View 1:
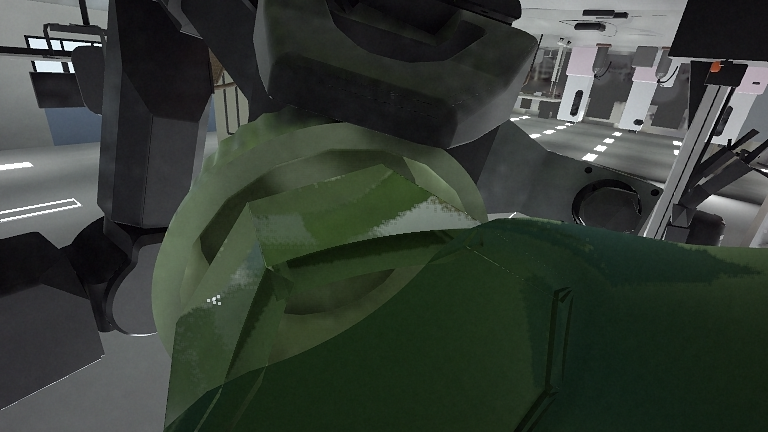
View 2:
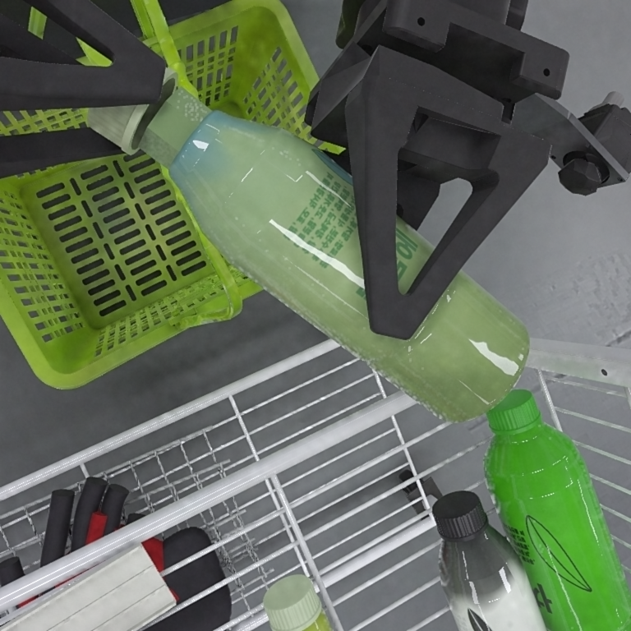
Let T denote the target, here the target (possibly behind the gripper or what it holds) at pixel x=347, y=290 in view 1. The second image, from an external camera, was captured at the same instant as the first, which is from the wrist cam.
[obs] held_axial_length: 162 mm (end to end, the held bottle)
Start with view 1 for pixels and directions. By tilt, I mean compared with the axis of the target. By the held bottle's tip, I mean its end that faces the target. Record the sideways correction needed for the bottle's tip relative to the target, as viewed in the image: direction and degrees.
Right, 5°
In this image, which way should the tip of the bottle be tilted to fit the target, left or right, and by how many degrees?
Right, 5 degrees
